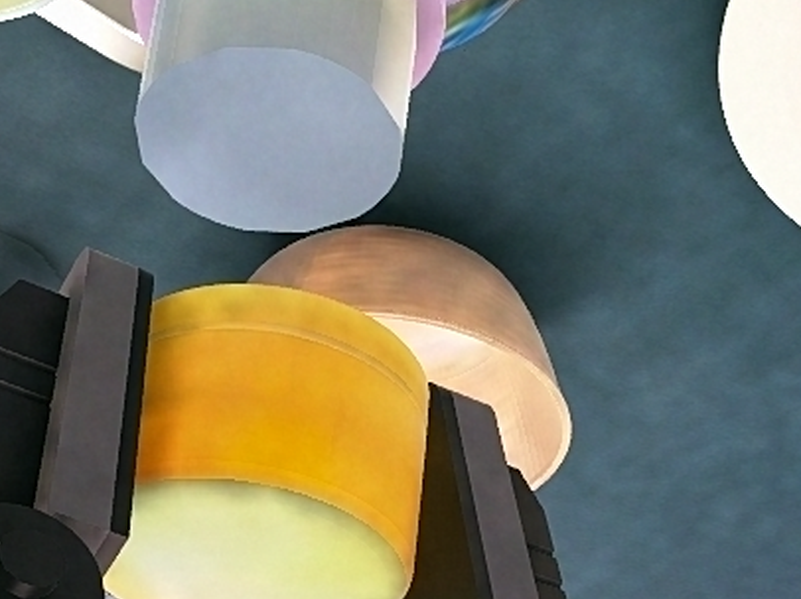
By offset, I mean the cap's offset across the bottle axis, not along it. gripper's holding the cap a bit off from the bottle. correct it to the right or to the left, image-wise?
to the left
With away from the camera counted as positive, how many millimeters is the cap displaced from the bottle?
15.0 mm
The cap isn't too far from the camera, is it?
Yes, it is.
